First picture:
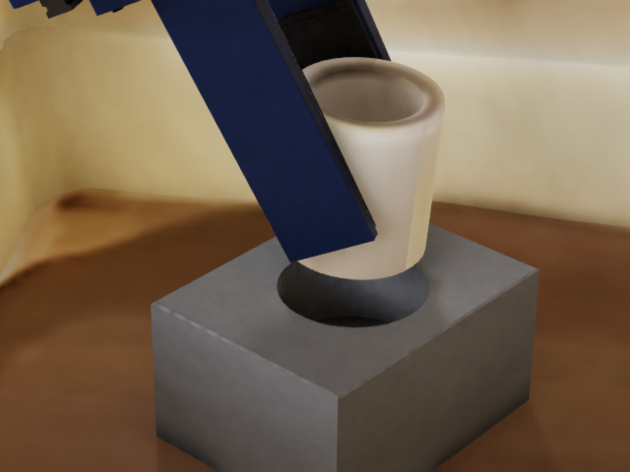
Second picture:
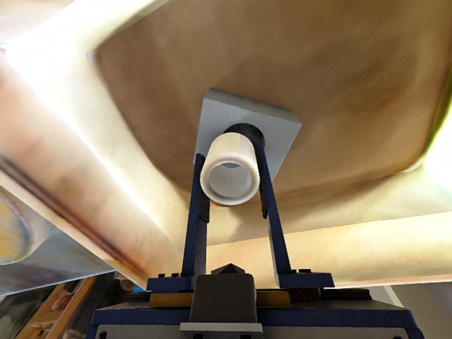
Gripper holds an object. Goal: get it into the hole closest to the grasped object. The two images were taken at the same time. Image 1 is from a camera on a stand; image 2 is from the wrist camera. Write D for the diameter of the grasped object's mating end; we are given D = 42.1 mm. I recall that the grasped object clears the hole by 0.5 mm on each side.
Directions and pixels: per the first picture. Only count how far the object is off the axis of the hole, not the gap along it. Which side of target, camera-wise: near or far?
Far.
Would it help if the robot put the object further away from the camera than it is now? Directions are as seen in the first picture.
No
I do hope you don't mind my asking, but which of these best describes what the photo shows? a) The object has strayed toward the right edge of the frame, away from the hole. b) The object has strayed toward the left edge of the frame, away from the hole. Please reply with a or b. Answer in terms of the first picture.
b
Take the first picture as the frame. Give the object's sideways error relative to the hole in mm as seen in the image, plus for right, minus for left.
-0.6 mm
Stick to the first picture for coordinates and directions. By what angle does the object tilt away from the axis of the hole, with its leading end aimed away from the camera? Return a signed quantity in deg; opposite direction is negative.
2
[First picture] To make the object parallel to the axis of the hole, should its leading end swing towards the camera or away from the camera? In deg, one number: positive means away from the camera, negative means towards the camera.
-2
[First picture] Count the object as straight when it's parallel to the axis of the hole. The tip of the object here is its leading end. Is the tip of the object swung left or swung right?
It's swung left.
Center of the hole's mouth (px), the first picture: [353, 285]
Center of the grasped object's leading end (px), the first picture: [352, 240]
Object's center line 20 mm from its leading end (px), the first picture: [358, 180]
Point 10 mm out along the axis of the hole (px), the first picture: [353, 255]
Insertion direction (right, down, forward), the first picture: [-0.01, 0.87, 0.50]
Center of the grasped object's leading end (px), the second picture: [231, 153]
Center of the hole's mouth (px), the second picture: [242, 144]
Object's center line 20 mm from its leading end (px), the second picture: [231, 163]
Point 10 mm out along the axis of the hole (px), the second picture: [242, 149]
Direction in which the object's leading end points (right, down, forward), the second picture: [0.06, -0.50, 0.87]
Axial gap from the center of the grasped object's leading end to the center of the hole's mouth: 8.7 mm
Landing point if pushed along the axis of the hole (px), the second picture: [232, 149]
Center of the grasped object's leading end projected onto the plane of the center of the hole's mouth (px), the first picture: [351, 266]
